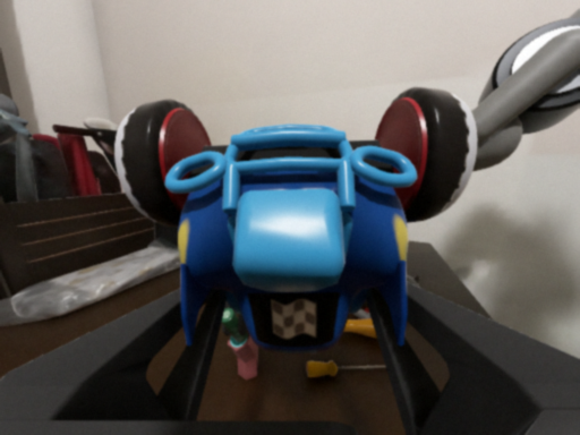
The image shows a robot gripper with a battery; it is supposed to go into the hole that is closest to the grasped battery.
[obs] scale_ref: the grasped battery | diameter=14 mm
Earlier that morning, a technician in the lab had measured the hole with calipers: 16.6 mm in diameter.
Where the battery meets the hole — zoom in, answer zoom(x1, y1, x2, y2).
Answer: zoom(170, 260, 290, 380)
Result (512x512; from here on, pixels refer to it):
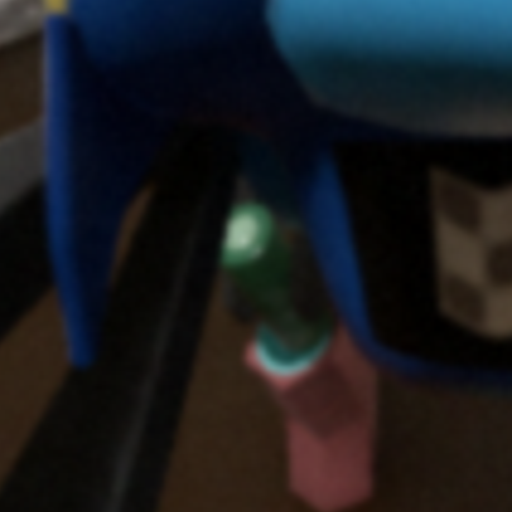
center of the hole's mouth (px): (294, 330)
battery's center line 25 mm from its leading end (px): (274, 281)
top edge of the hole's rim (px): (300, 296)
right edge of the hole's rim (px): (325, 328)
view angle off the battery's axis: 28.9 deg
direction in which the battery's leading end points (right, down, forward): [0.14, 0.77, 0.62]
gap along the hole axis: 2.1 mm
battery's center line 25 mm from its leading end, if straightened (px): (275, 279)
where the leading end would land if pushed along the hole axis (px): (307, 327)
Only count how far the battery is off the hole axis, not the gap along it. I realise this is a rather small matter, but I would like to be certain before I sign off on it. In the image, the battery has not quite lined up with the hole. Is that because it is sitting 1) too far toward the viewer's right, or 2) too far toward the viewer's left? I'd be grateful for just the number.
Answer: 1
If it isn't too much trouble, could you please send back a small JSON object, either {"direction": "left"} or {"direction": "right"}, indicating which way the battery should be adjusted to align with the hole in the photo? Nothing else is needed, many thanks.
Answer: {"direction": "left"}
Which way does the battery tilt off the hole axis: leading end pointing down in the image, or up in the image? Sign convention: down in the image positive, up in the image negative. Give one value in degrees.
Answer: -0.9
